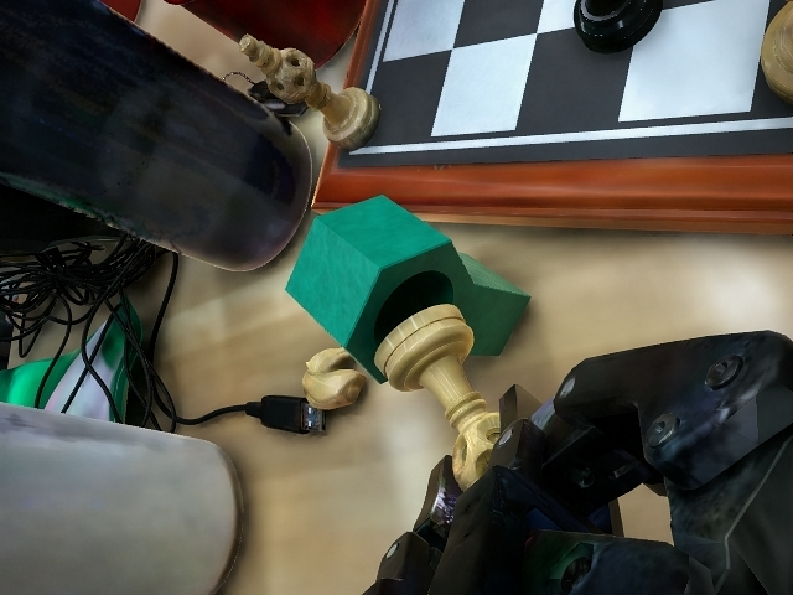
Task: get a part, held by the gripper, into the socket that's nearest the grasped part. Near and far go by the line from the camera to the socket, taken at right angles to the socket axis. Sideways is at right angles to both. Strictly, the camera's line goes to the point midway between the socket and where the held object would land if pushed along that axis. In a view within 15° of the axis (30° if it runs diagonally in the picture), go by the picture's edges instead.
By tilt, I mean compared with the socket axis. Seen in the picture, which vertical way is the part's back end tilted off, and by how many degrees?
Down, 14°
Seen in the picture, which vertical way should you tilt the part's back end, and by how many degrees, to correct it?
Up, 14°
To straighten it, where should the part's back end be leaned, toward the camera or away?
It should be leaned toward the camera.
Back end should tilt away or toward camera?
toward
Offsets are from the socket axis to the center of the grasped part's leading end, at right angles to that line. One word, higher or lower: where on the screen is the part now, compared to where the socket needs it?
lower
